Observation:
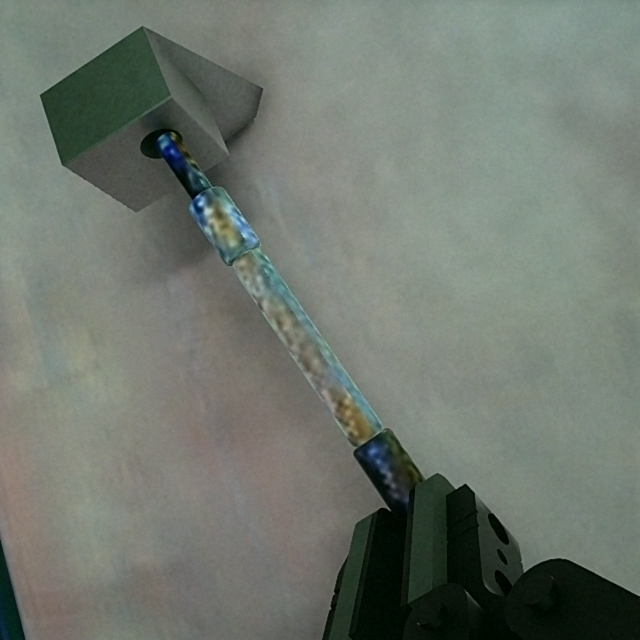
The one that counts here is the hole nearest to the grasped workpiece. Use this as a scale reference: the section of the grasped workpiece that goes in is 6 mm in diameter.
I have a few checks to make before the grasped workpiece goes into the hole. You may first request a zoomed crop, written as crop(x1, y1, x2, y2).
crop(90, 70, 270, 250)
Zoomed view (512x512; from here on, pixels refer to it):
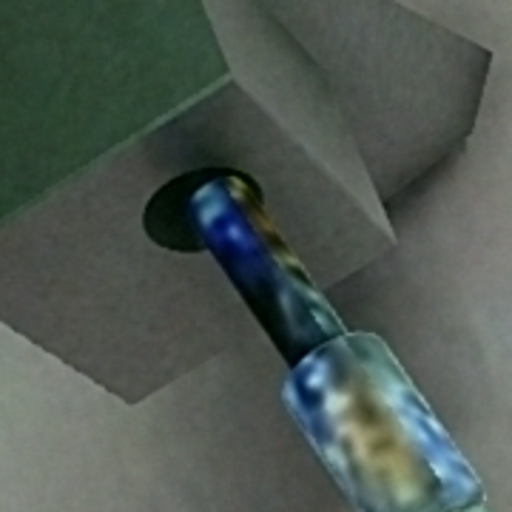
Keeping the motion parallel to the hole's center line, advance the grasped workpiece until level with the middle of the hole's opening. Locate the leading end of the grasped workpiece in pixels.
(208, 184)
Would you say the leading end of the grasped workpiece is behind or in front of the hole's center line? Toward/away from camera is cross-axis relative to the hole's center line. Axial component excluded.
In front
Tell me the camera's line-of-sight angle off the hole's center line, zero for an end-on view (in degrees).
51
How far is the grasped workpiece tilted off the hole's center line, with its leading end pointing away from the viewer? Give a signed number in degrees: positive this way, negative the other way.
-9
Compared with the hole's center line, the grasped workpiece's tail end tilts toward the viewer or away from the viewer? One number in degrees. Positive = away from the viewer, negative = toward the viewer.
9
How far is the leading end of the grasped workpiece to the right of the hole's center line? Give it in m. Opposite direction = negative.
0.0012
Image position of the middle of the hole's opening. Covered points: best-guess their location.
(203, 210)
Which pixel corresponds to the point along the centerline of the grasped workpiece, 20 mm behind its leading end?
(333, 371)
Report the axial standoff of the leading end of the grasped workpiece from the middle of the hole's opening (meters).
0.0011
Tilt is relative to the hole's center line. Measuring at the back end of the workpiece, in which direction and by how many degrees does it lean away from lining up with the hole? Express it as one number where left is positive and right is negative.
-12°
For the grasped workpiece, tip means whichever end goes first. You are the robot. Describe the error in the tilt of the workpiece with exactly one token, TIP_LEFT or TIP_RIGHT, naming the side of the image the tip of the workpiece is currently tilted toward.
TIP_LEFT
